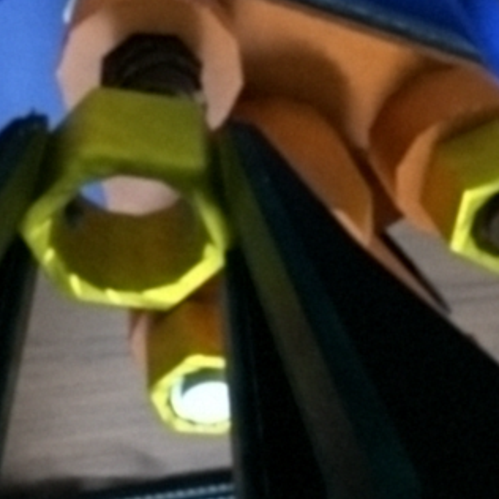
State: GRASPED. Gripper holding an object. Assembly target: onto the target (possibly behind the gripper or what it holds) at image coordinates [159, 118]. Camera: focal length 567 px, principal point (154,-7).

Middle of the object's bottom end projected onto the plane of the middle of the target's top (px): (131,108)
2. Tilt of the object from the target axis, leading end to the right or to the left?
Right
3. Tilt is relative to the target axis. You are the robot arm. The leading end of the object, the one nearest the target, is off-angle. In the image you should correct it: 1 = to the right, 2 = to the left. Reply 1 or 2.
2
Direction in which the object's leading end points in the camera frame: [0.01, -0.42, 0.91]
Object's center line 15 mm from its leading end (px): (128,233)
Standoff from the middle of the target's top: 16 mm
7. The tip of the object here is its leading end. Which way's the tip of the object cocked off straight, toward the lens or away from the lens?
Toward
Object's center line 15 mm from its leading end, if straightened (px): (135,229)
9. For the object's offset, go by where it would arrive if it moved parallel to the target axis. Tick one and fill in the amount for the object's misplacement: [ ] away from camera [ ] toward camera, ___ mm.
Toward camera, 3 mm
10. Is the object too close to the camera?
Yes.
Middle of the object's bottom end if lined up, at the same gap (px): (164,173)
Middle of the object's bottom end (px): (133,162)
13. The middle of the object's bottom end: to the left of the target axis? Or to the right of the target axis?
Left
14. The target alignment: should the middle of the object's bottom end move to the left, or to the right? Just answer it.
Right
